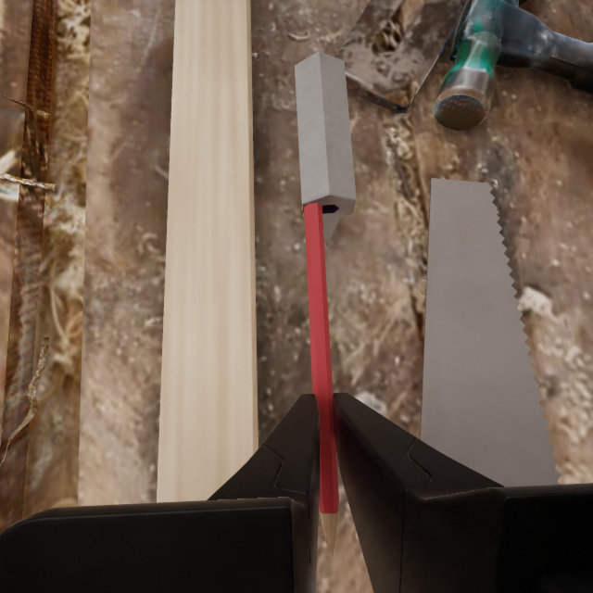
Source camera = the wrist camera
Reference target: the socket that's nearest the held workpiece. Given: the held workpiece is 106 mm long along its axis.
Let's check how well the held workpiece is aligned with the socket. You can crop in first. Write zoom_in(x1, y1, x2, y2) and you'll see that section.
zoom_in(220, 170, 360, 310)
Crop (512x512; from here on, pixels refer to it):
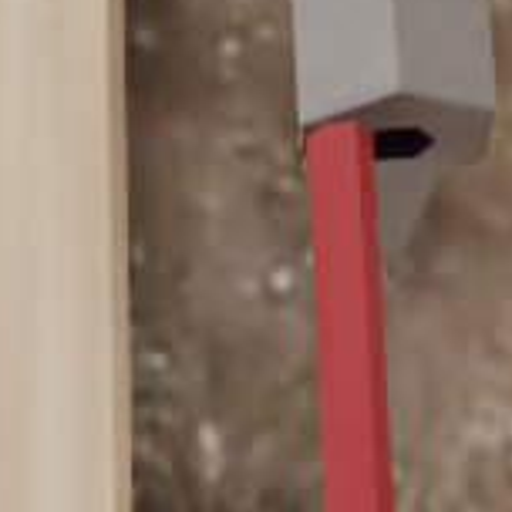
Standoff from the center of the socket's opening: 3 mm
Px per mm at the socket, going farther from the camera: 4.5
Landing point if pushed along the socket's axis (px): [338, 111]
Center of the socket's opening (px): [396, 144]
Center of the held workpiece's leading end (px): [339, 136]
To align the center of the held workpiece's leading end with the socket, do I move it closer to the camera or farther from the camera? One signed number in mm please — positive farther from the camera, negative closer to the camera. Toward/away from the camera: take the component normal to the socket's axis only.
8
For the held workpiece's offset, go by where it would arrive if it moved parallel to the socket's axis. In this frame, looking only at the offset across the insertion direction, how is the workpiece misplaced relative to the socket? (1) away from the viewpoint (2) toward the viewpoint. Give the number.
2
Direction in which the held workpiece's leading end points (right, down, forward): [-0.04, -0.97, 0.23]
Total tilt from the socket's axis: 1°
